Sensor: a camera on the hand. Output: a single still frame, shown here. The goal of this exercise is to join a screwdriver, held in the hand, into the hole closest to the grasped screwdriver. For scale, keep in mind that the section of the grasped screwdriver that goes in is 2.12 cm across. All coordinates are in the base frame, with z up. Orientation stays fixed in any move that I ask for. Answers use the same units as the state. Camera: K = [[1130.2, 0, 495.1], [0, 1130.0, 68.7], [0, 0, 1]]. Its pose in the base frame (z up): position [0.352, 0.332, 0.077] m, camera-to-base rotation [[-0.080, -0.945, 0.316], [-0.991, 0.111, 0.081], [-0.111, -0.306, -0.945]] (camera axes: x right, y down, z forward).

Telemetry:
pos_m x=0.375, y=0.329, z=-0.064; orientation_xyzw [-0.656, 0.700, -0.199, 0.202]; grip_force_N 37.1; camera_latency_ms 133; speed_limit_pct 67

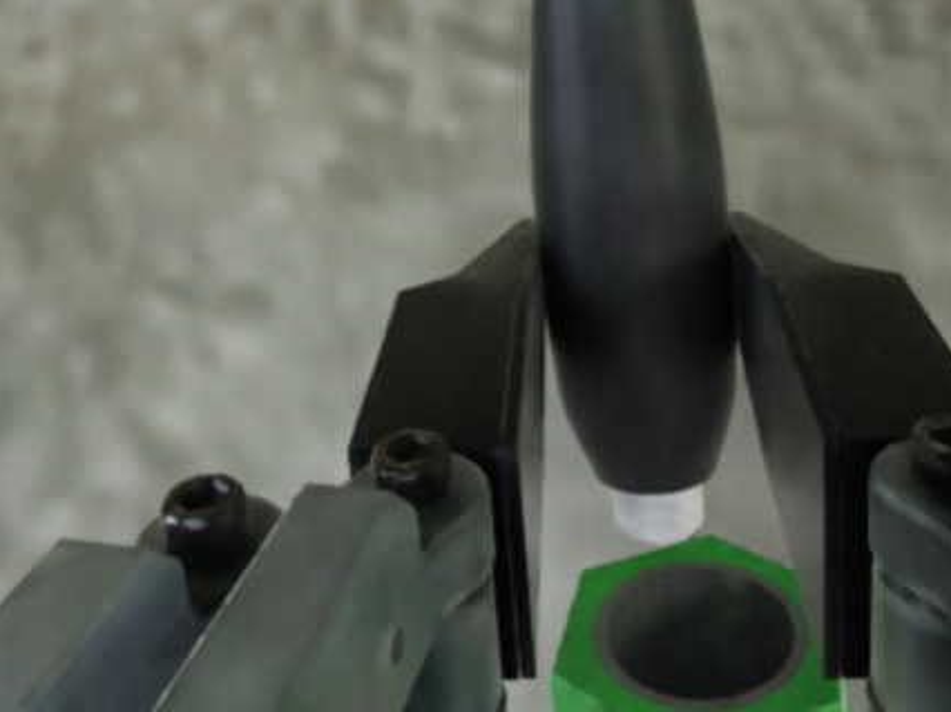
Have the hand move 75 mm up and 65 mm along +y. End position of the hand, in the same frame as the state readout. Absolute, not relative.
x=0.375, y=0.394, z=0.011
